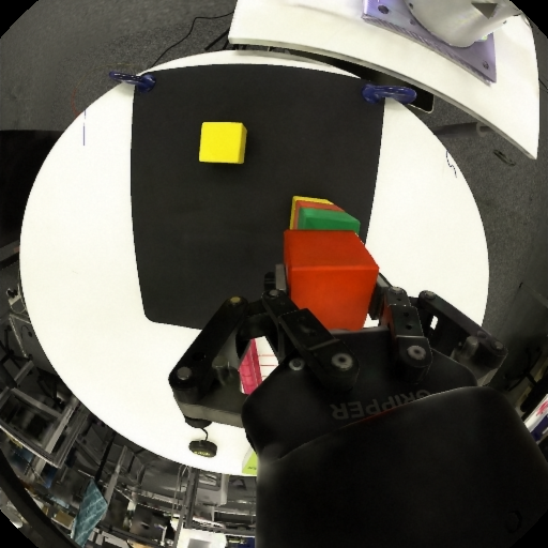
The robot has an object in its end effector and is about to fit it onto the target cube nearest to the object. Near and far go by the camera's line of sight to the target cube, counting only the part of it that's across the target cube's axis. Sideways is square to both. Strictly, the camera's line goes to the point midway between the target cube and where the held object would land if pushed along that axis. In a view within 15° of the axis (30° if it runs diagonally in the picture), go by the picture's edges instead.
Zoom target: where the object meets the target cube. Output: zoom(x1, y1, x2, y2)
zoom(210, 190, 370, 350)
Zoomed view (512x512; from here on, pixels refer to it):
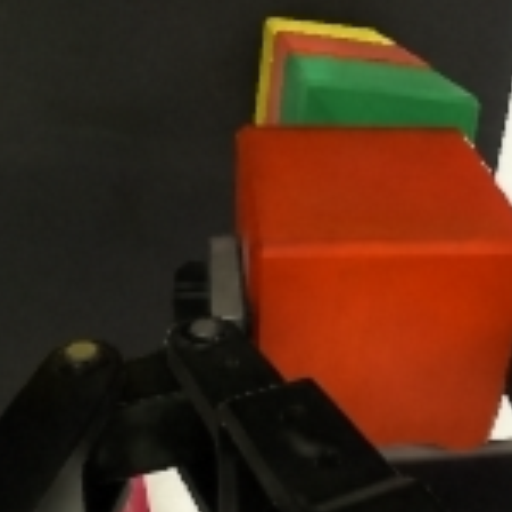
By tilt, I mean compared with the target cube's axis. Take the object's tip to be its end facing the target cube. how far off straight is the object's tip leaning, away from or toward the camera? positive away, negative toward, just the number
-8°
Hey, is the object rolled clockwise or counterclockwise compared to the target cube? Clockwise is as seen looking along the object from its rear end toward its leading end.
counterclockwise
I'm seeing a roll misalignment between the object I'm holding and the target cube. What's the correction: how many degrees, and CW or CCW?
5° CW
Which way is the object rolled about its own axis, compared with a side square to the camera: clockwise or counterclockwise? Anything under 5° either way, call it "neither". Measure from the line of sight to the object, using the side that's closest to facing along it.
clockwise
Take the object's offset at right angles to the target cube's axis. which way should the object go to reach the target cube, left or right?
right
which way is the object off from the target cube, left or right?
left
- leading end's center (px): (344, 224)
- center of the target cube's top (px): (382, 179)
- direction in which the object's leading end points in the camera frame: [0.00, -0.55, 0.84]
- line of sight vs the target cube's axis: 22°
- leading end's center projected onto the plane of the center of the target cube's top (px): (324, 179)
